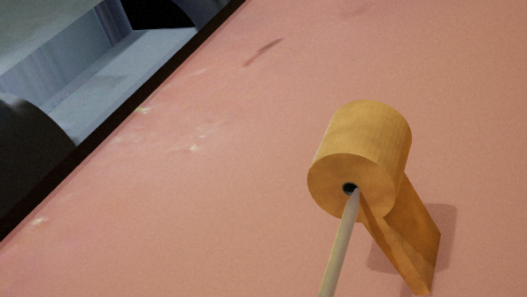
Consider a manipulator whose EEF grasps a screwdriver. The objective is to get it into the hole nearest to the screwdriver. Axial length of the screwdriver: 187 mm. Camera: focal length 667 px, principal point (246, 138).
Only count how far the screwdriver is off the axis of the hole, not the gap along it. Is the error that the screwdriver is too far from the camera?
No

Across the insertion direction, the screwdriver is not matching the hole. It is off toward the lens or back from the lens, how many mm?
Toward the lens, 0.9 mm.

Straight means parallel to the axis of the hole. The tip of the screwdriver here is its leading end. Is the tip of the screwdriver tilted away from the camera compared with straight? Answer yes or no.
no

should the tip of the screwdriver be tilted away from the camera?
yes
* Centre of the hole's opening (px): (350, 189)
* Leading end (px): (357, 189)
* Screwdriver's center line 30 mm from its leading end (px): (336, 261)
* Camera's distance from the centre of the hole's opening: 21.6 cm
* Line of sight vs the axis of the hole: 42°
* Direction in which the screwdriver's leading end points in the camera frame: [0.32, -0.62, 0.71]

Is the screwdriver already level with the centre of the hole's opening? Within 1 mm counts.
Yes
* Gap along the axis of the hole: 0.2 mm
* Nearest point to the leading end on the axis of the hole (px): (350, 189)
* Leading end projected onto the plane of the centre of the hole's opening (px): (357, 189)
